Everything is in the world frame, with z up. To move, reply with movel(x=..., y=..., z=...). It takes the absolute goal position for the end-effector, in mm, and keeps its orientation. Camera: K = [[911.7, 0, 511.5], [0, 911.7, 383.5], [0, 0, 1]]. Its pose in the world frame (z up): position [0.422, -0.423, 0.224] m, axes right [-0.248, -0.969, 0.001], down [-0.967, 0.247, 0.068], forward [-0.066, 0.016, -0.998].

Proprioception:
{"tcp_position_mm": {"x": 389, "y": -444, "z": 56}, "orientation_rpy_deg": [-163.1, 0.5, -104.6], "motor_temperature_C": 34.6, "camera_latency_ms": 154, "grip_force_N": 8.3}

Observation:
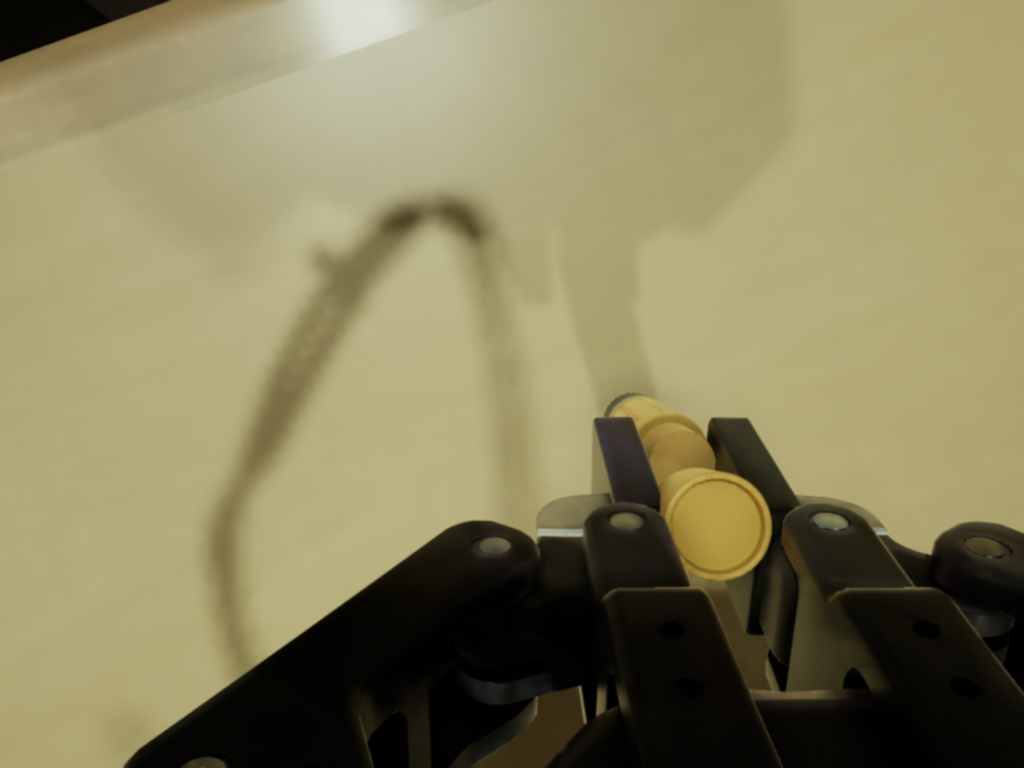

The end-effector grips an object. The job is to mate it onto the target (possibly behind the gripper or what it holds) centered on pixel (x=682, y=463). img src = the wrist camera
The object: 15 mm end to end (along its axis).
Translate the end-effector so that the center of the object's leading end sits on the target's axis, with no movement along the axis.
movel(x=394, y=-446, z=56)

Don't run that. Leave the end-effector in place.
movel(x=389, y=-444, z=56)
